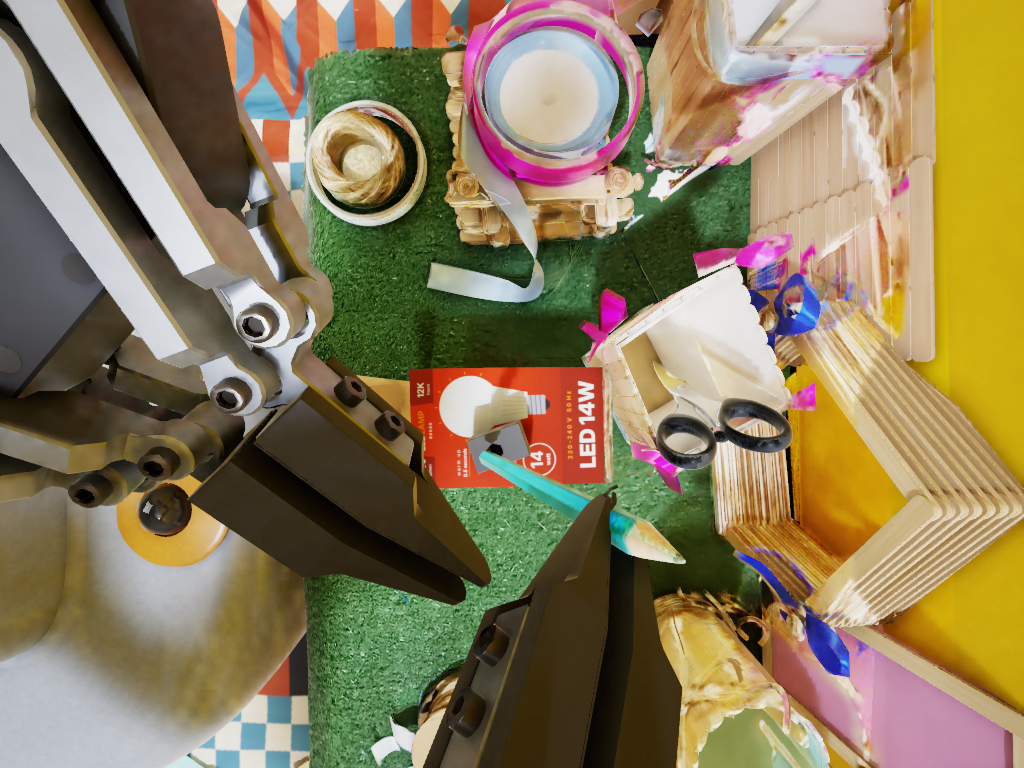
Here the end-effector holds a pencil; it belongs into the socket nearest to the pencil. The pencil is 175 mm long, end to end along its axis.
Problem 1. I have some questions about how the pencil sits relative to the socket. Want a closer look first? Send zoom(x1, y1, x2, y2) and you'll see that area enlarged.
zoom(440, 410, 540, 510)
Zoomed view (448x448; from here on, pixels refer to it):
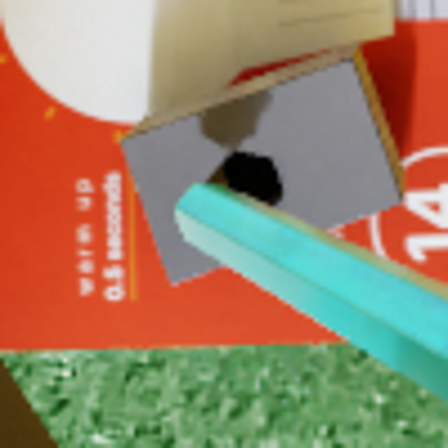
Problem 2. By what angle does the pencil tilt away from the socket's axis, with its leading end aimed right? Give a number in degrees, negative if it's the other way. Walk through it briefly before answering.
Leading end at x=205, y=212
50 mm back along its center line: x=307, y=266
If it were straight, that would be at x=156, y=291
The difference has a component of 148.7 px right
At about 10.65 px/mm, that's 148.7 / 10.65 = 14.0 mm
Its tail end leans asin(14.0 / 50) = 16° that way, so its leading end points left
Answer: -16
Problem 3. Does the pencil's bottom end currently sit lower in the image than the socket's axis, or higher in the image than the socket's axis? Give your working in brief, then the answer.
Leading end at x=205, y=212, socket at x=245, y=187
Gap along the axis ≈ 14.2 mm
Pushed straight in, it lands at x=215, y=195
Its miss has a component of 8.1 px toward the bottom of the picture
Scale that way ≈ 8.12 px/mm
Offset = 8.1 / 8.12 = 1.0 mm
Answer: Lower
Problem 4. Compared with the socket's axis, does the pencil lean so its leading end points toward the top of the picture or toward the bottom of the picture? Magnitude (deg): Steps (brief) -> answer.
Leading end at x=205, y=212
50 mm back along its center line: x=307, y=266
If it were straight, that would be at x=156, y=291
The difference has a component of 22.7 px toward the top of the picture
At about 10.68 px/mm, that's 22.7 / 10.68 = 2.1 mm
Its tail end leans asin(2.1 / 50) = 2° that way, so its leading end points toward the bottom of the picture
Answer: 2° down
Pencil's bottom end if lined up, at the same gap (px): x=236, y=204
